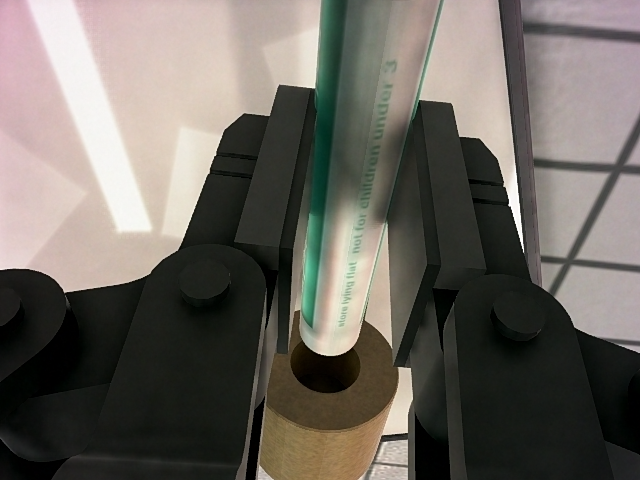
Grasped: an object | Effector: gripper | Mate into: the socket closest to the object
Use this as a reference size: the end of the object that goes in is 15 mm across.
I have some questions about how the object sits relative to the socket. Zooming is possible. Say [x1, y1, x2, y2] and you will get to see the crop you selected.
[160, 70, 530, 440]
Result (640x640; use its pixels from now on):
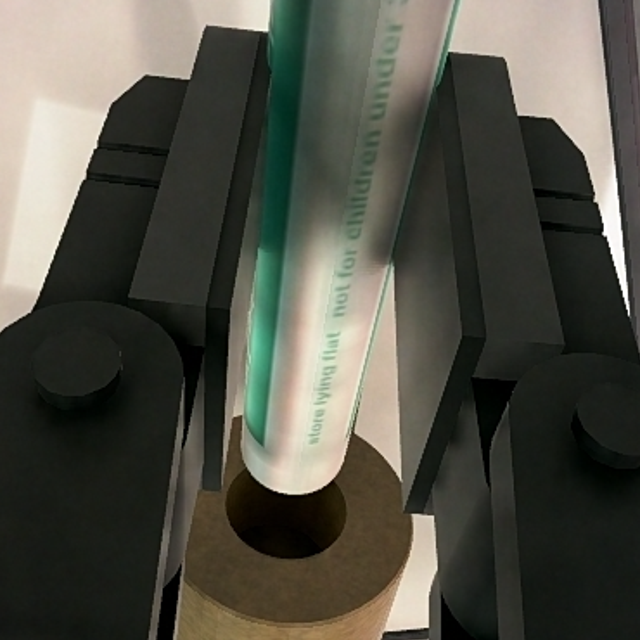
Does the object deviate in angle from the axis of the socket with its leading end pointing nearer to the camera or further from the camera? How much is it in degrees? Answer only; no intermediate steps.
further, 10.2°
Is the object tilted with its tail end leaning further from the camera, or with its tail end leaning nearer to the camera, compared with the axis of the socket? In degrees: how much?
nearer, 10.2°
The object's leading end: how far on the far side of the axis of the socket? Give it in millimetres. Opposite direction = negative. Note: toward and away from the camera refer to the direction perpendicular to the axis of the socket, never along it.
-0.3
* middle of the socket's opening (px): (286, 506)
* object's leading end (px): (292, 450)
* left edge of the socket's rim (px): (226, 495)
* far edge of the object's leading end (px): (299, 407)
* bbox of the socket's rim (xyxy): [225, 457, 346, 559]
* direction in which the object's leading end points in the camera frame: [-0.07, 0.63, 0.77]
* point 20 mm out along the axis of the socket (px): (301, 420)
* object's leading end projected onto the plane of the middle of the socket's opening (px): (282, 507)
